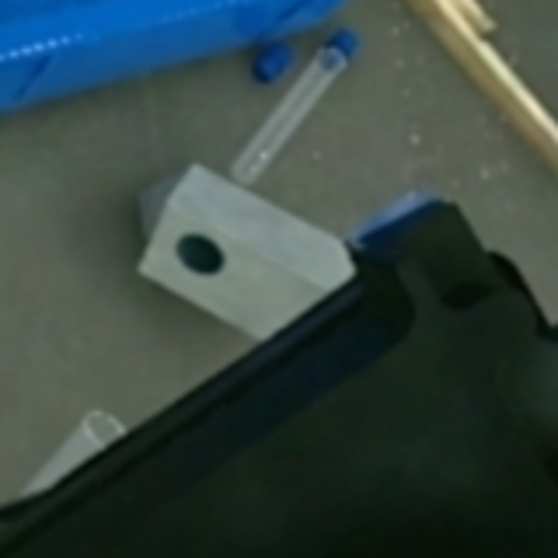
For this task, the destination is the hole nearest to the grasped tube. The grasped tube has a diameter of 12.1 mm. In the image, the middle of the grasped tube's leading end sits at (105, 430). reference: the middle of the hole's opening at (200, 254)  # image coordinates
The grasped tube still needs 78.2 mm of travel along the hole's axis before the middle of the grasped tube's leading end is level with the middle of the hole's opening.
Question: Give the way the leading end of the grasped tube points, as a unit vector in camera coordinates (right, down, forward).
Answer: [0.55, -0.47, 0.69]
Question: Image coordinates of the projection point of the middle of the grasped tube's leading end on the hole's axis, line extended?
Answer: (88, 428)
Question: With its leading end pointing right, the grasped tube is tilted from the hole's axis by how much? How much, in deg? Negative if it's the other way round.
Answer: +6
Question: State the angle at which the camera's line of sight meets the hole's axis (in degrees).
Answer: 44°
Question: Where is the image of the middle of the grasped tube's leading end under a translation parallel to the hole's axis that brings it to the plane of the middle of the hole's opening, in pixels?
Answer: (215, 254)
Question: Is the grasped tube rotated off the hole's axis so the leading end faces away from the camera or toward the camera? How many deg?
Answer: Can't tell exactly from this view: probably between 4° toward and 26° away. I'd look again from closer, or from another side.
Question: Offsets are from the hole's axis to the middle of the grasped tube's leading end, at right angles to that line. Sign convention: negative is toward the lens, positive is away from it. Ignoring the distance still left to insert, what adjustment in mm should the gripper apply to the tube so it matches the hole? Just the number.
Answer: 3.9
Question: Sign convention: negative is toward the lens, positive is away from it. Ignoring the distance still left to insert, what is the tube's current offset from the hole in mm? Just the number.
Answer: -3.9
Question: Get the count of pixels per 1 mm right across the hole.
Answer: 3.1
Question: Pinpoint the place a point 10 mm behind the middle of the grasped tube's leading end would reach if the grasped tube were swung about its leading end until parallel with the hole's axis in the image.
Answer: (87, 460)
